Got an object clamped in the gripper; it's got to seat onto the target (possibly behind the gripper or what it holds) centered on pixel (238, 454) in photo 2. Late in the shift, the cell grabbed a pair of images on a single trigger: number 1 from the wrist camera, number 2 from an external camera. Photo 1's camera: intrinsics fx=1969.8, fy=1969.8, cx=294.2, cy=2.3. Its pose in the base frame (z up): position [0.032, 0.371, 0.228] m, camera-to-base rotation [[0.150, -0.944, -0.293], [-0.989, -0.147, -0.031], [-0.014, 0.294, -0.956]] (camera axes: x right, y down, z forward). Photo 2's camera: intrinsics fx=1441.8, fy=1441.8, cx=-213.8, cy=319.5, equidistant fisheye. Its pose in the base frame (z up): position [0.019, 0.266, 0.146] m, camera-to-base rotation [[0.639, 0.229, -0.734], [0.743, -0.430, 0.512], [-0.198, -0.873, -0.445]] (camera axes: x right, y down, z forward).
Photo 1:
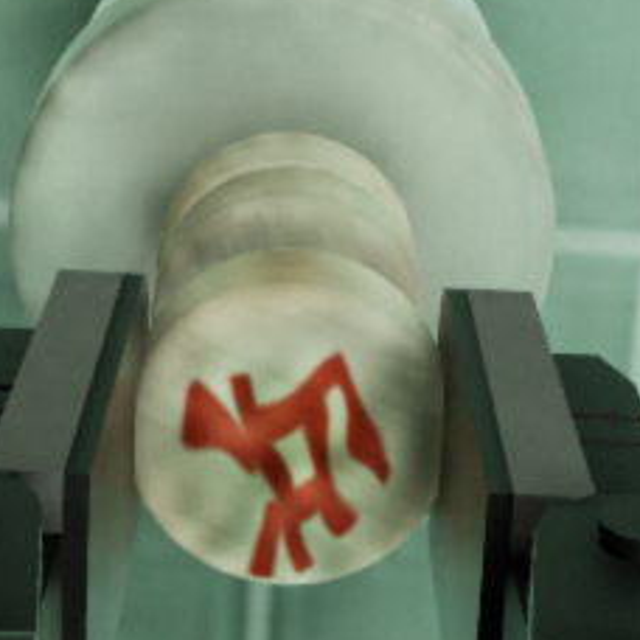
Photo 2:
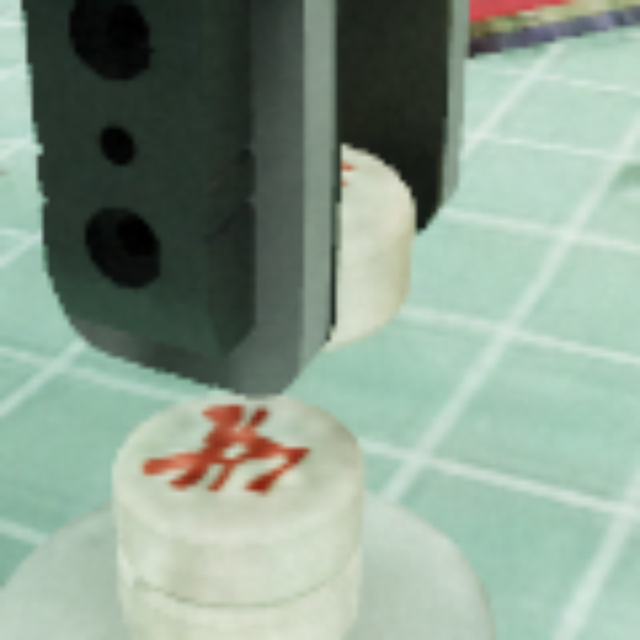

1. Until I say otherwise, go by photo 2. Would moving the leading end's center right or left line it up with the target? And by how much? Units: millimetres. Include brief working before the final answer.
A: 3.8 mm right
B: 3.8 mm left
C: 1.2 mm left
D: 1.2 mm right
Leading end at (270, 290), target at (238, 454)
Gap along the axis ≈ 19.1 mm
Pushed straight on, it lands at (277, 467)
Its miss has a component of 38.7 px right
Scale that way ≈ 10.21 px/mm
Offset = 38.7 / 10.21 = 3.8 mm
So: B
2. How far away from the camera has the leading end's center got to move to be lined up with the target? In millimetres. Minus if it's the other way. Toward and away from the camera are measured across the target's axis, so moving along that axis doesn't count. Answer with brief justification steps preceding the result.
Photo 2: leading end at (270, 290), target at (238, 454)
Photo 1: leading end at (290, 387), target at (287, 330)
Let g be the gap along the axis, d the offset away from photo 2's camera, and s the offset to the right in photo 2
s ≈ 3.8 mm
In photo 2 it looks 14.4 mm out along the axis: 0.83 g + 0.56 d - 0.01 s = 14.4
In photo 1 it looks 0.4 mm across the axis (right is positive): -0.88 d - 0.47 s = 0.4
Solving: g = 19.1 mm, d = -2.5 mm
So: +2.5
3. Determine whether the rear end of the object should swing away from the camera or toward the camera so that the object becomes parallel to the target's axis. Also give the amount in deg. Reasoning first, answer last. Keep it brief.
Leading end at (270, 290)
10 mm back along its center line: (270, 188)
If it were straight, that would be at (265, 187)
The difference has a component of 1.2 px toward the camera
At about 4.73 px/mm, that's 1.2 / 4.73 = 0.3 mm
Its rear end leans asin(0.3 / 10) = 2° that way, so its leading end points away from the camera
So: 2 degrees away
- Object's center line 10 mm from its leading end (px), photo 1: (288, 444)
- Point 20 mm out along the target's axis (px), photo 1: (283, 442)
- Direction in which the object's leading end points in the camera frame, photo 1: [0.01, -0.24, 0.97]
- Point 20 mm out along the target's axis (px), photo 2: (228, 271)
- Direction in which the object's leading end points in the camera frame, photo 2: [0.16, 0.86, 0.48]
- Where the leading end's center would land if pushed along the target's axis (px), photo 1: (293, 285)
